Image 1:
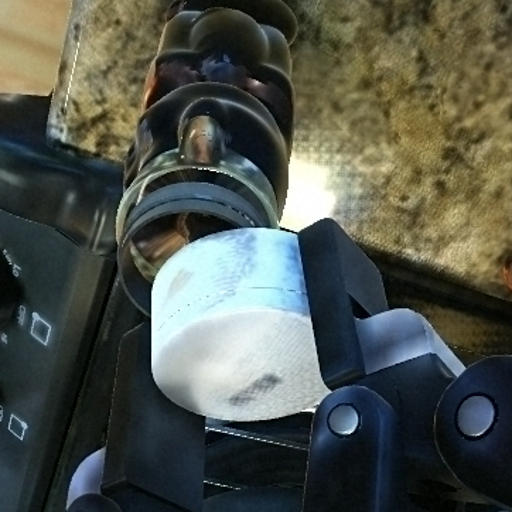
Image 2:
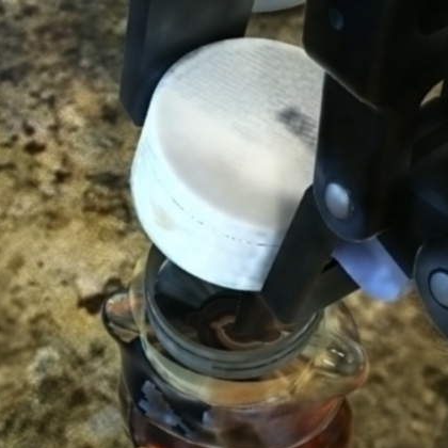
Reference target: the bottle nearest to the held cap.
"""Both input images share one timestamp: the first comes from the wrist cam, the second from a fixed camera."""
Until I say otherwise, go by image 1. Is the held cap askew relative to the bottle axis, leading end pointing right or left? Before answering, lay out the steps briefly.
Leading end at (249, 296)
10 mm back along its center line: (252, 334)
If it were straight, that would be at (248, 326)
The difference has a component of 4.5 px right
At about 4.96 px/mm, that's 4.5 / 4.96 = 0.9 mm
Its tail end leans asin(0.9 / 10) = 5° that way, so its leading end points left
Answer: Left

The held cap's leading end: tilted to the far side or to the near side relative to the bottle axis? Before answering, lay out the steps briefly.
If it were straight, the held cap would be seen about 38° from end-on
It's seen about 50° from end-on
Its tail end leans 50 - 38 = 12° to the far side, so its leading end points to the near side
Answer: Near side
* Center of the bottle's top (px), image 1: (193, 273)
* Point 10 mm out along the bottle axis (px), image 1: (189, 301)
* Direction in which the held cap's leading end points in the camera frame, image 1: [-0.08, -0.75, 0.66]
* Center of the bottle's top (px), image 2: (234, 271)
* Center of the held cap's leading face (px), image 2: (241, 191)
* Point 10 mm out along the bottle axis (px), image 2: (235, 246)
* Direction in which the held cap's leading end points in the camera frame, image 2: [-0.13, 0.44, 0.89]
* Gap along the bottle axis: 7.6 mm
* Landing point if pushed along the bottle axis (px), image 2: (241, 212)
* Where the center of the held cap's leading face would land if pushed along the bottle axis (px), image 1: (249, 275)

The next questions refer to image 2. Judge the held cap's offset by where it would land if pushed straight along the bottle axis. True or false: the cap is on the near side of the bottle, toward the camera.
False

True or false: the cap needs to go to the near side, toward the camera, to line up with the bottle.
True

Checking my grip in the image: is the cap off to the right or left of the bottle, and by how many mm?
Right, 0.9 mm

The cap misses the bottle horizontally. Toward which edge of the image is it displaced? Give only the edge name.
right
